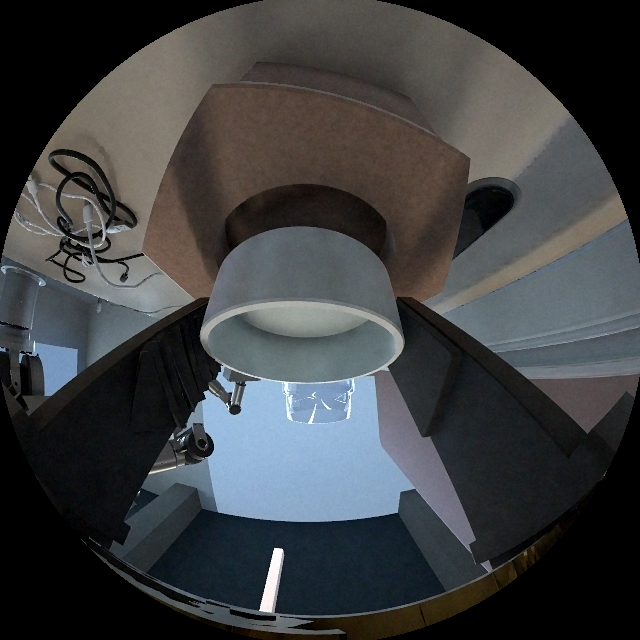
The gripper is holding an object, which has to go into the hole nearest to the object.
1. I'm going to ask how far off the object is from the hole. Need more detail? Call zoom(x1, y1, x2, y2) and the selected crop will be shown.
zoom(160, 60, 480, 380)
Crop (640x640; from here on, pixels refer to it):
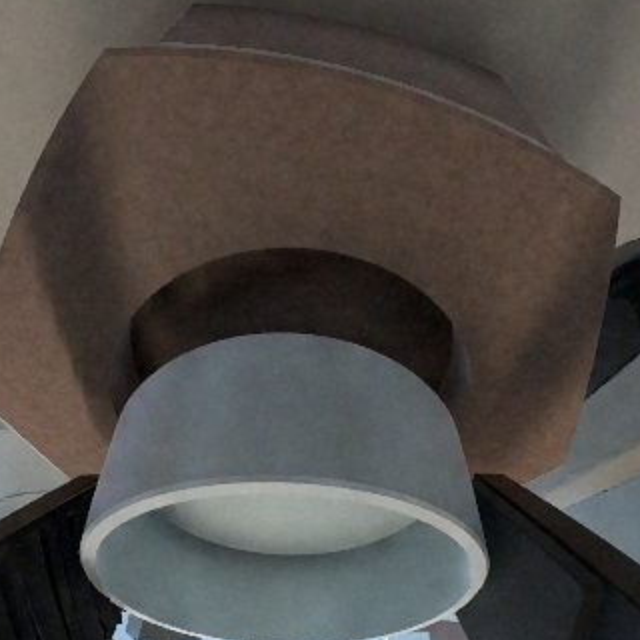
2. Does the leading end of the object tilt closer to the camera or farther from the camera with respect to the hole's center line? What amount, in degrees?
Farther, 1.1°
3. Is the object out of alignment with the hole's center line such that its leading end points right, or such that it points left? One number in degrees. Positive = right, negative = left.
1.0
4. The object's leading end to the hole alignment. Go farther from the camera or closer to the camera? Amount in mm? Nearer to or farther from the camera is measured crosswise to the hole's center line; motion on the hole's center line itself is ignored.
Closer, 8 mm
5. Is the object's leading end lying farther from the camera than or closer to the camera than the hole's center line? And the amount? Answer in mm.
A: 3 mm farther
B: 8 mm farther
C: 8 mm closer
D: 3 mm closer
B
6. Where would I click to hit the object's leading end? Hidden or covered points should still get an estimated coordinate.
[286, 469]
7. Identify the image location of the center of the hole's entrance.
[289, 414]
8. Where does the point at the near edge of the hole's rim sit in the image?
[295, 247]
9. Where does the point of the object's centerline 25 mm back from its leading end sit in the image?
[282, 586]
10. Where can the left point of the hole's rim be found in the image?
[116, 415]
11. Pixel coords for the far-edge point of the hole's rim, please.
[287, 507]
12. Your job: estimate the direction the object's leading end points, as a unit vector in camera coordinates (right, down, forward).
[-0.01, -0.86, 0.51]
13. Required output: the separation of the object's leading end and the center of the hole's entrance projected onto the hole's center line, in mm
8 mm
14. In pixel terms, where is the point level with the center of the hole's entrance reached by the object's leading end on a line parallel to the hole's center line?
[287, 438]
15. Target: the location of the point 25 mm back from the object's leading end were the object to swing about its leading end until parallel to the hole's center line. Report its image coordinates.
[284, 587]
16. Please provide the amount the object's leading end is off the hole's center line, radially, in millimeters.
8 mm
